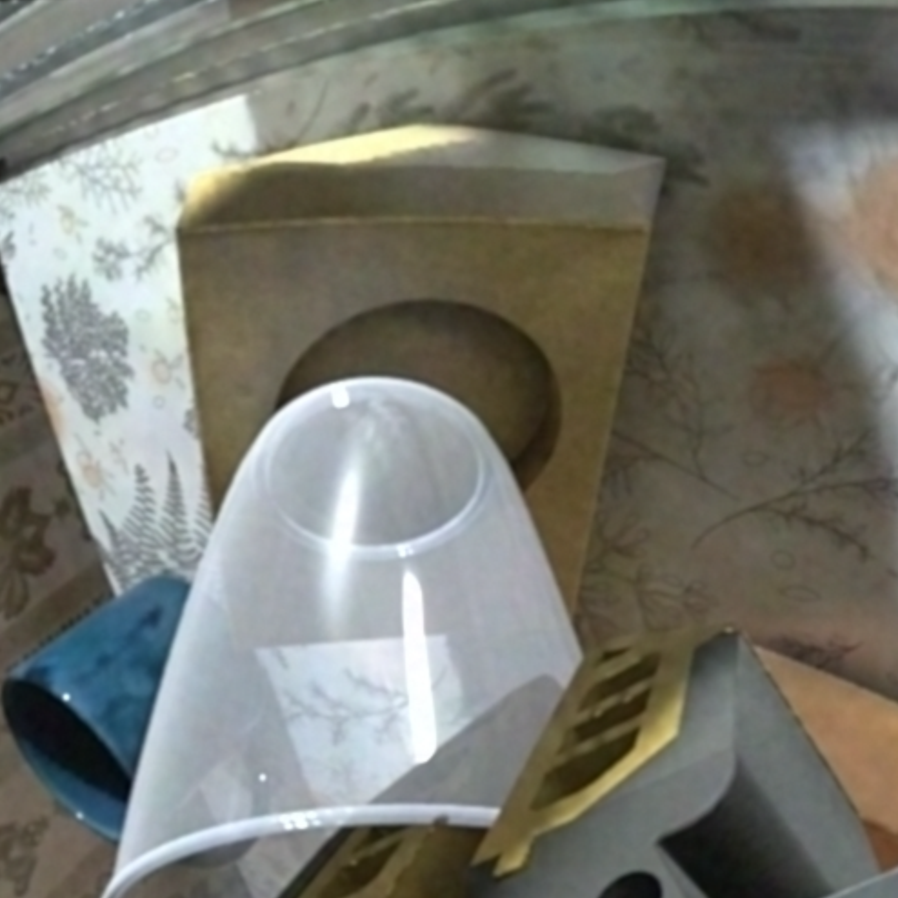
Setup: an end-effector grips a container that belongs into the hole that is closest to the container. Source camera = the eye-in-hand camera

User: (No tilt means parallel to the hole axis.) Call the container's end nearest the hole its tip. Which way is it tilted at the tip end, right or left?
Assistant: right

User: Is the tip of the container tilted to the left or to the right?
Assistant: The tip is tilted to the right.

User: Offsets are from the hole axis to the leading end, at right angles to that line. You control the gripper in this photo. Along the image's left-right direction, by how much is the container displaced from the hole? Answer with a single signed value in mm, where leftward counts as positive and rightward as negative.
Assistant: +10 mm

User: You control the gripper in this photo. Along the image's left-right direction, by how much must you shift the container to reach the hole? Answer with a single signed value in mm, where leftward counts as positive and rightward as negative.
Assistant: -10 mm

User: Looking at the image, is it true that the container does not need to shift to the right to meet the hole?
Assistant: No

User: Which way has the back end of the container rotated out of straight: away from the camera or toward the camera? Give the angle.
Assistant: Away from the camera, 6°

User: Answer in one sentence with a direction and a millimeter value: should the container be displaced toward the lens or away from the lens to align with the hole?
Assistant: It should be displaced 6 mm toward the lens.
